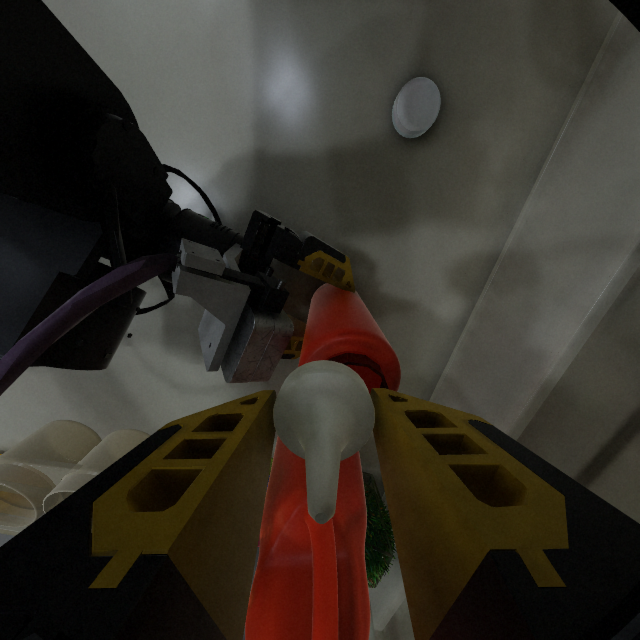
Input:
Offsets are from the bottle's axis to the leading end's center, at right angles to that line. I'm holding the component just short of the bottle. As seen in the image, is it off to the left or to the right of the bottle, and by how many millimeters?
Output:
To the left, 12.8 mm

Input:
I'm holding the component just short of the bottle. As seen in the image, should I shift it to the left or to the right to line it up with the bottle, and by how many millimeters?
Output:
To the right, 12.8 mm

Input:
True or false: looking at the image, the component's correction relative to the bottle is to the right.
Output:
True

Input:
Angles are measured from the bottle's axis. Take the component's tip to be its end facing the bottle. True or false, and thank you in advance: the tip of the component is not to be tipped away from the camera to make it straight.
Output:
True

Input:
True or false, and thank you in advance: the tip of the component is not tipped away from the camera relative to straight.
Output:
False
